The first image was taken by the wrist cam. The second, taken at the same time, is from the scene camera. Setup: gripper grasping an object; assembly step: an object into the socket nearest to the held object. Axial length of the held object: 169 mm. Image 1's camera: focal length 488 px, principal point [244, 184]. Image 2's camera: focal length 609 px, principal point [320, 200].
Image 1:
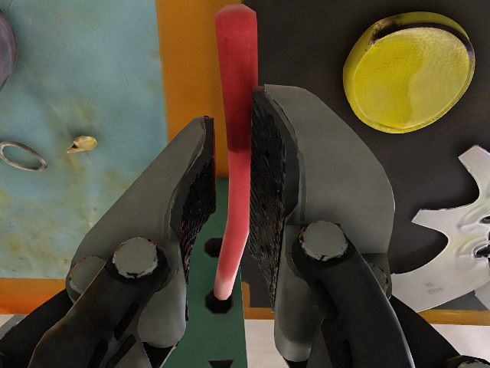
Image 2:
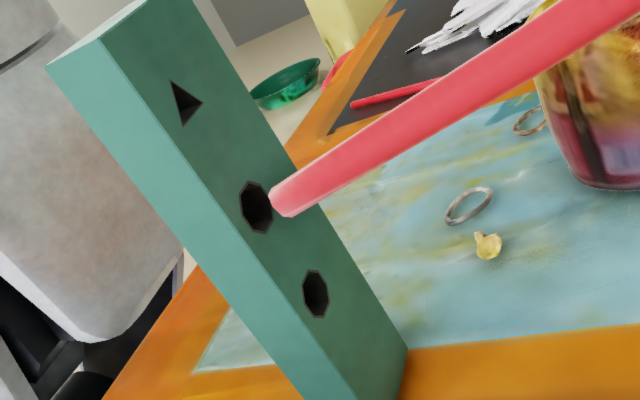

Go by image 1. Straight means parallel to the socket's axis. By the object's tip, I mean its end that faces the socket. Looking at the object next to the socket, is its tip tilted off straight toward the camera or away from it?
Its tip is tilted off away from the camera.
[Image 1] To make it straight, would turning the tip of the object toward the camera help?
Yes
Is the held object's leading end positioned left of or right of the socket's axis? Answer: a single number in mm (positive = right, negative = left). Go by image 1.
2
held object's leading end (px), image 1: [222, 291]
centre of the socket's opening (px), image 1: [218, 301]
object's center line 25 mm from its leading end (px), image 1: [222, 273]
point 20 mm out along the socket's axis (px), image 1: [219, 277]
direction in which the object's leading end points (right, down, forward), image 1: [-0.05, 0.51, 0.86]
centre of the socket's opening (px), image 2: [256, 207]
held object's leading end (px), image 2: [280, 203]
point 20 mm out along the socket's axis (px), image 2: [316, 191]
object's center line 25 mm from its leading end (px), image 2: [345, 160]
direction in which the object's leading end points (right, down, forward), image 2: [-0.68, 0.43, 0.59]
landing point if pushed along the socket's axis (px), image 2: [254, 210]
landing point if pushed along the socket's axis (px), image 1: [221, 301]
